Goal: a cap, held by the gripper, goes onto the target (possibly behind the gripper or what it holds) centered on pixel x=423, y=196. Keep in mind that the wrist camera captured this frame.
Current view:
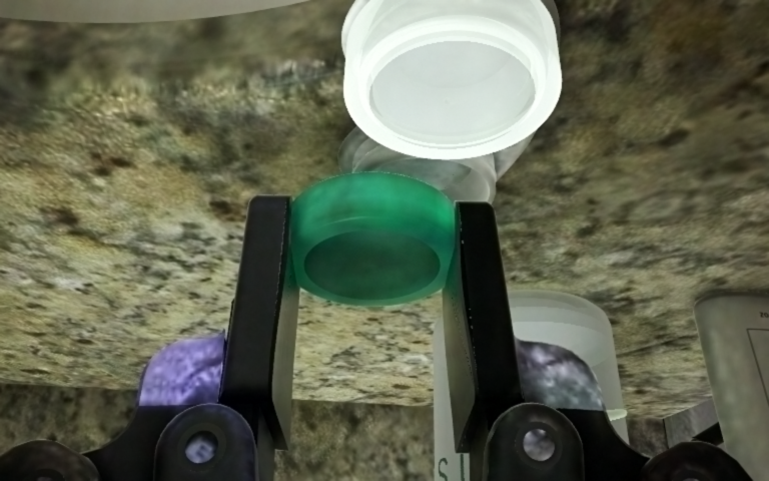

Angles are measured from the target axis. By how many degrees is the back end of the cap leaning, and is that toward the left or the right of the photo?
2°, toward the right.
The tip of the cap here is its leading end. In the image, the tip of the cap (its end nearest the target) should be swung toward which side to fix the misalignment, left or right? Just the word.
right
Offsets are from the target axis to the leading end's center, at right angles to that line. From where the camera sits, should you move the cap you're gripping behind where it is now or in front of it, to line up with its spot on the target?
Behind
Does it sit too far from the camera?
No.
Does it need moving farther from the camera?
Yes.
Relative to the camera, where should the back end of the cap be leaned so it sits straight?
Away from the camera
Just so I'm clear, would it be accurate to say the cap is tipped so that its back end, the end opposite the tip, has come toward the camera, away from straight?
Yes
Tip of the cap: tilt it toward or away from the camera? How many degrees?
Toward, 6°
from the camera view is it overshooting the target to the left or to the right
to the left
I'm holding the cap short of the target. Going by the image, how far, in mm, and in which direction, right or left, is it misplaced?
9 mm, left
